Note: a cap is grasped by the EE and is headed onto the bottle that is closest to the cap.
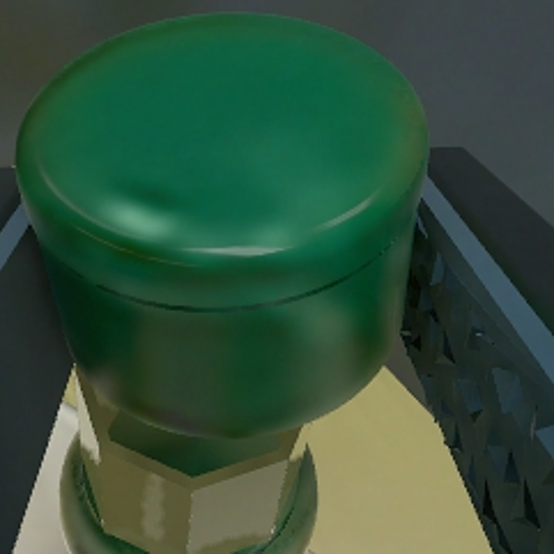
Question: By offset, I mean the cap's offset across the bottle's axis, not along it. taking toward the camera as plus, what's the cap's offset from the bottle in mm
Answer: +2 mm
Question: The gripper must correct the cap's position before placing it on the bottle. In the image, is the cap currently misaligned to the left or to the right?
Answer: To the right
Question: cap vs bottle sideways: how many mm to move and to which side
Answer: 3 mm, left
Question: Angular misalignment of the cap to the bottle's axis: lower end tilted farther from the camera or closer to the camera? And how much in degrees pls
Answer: closer, 1 deg
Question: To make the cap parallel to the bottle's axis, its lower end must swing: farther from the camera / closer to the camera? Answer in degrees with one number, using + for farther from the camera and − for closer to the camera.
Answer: 1
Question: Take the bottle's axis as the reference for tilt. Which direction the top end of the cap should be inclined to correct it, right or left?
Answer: It should be inclined to the right.
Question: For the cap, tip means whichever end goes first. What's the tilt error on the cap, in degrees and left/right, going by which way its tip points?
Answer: 7° right
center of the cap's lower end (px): (232, 293)
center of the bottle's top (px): (198, 373)
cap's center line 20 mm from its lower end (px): (221, 139)
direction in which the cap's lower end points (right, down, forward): [0.05, 0.75, 0.66]
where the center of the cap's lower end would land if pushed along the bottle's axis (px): (222, 387)
